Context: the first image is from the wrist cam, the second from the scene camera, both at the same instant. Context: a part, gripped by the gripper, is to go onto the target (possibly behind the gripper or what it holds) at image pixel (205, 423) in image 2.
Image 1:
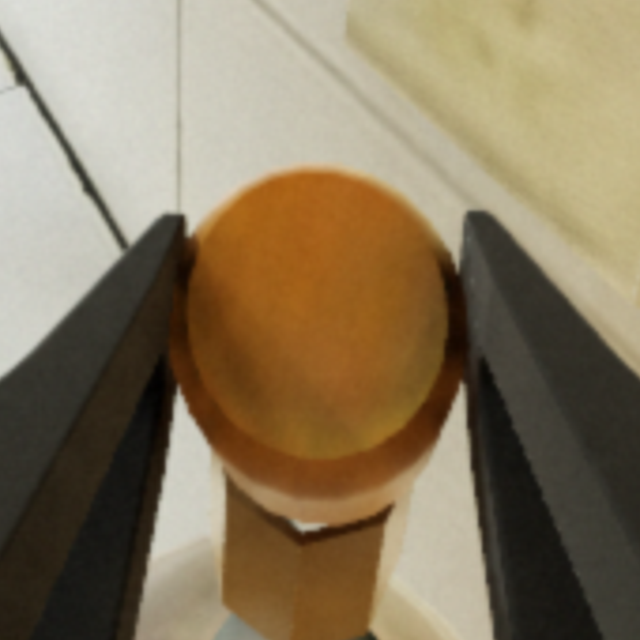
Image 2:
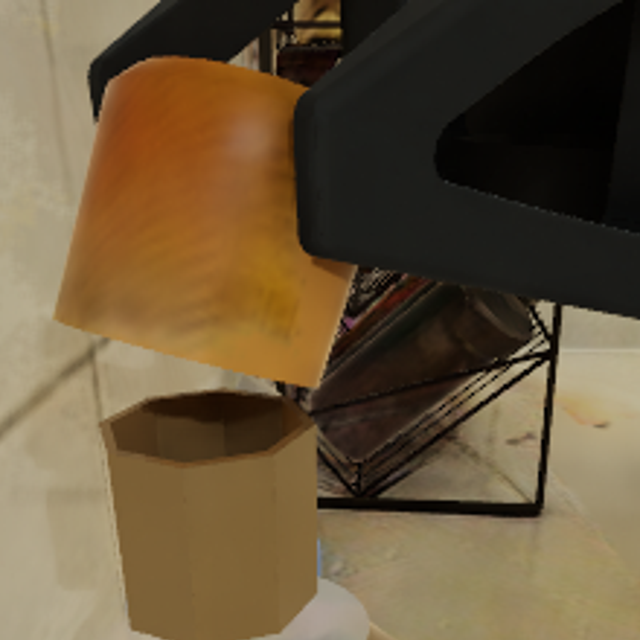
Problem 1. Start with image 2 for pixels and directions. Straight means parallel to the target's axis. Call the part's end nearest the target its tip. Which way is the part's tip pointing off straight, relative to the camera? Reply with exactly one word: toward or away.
toward

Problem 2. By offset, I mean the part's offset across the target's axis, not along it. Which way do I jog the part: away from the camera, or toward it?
away

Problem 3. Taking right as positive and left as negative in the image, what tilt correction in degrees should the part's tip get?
18°

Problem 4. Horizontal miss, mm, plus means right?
-1.5 mm
